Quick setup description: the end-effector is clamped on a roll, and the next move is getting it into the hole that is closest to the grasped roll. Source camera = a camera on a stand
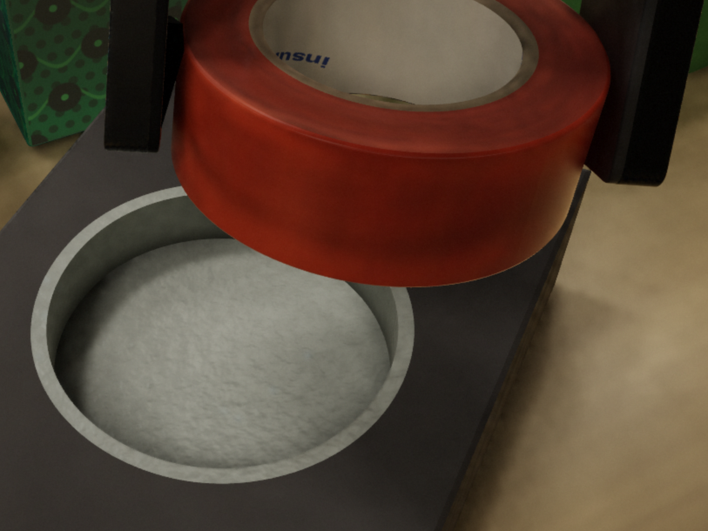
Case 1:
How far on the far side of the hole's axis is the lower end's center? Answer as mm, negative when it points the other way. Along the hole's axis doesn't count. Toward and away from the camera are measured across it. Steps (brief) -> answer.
Lower end at (368, 158), hole at (221, 316)
Gap along the axis ≈ 32.2 mm
Pushed straight in, it lands at (348, 310)
Its miss has a component of 15.1 px to the far side
Scale that way ≈ 5.0 px/mm
Offset = 15.1 / 5.0 = 3.0 mm
Final answer: 3.0
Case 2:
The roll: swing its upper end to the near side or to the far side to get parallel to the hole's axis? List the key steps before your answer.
If it were straight, the roll would be seen about 47° from end-on
It's seen about 56° from end-on
Its upper end leans 56 - 47 = 9° to the far side, so its lower end points to the near side
Final answer: near side
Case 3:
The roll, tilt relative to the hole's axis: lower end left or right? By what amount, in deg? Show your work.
Lower end at (368, 158)
10 mm back along its center line: (380, 95)
If it were straight, that would be at (375, 101)
The difference has a component of 4.9 px right
At about 7.87 px/mm, that's 4.9 / 7.87 = 0.6 mm
Its upper end leans asin(0.6 / 10) = 3° that way, so its lower end points left
Final answer: left, 3°
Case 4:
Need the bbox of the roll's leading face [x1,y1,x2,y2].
[170, 58, 570, 289]
